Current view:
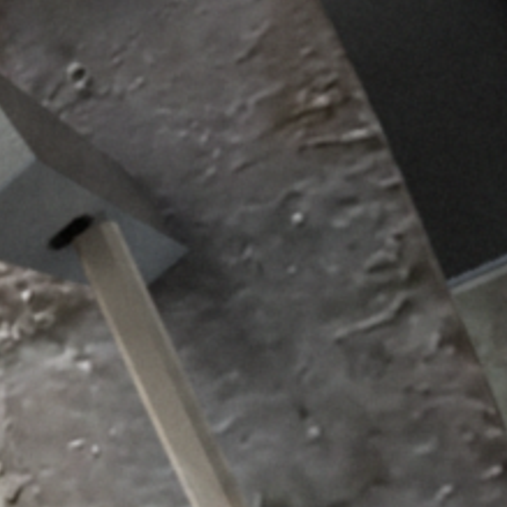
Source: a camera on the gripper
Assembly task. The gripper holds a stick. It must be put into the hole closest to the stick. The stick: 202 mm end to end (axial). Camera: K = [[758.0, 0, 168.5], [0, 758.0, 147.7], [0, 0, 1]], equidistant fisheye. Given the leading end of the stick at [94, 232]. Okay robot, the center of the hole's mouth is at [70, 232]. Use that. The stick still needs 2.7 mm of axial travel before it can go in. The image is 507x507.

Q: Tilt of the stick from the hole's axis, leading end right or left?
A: Right

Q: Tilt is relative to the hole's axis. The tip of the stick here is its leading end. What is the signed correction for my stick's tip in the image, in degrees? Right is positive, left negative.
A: -13°

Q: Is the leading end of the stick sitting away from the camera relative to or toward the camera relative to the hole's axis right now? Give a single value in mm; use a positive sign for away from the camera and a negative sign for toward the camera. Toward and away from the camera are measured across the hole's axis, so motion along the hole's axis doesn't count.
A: 2.0

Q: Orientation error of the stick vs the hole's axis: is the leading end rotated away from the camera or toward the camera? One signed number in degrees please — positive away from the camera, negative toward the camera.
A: -6

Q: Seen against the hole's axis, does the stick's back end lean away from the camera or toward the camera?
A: Away
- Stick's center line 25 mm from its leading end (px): [138, 331]
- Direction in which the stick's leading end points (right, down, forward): [-0.42, -0.85, 0.31]
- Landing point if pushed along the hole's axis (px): [87, 224]
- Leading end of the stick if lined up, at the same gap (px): [77, 241]
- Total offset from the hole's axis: 4.8 mm
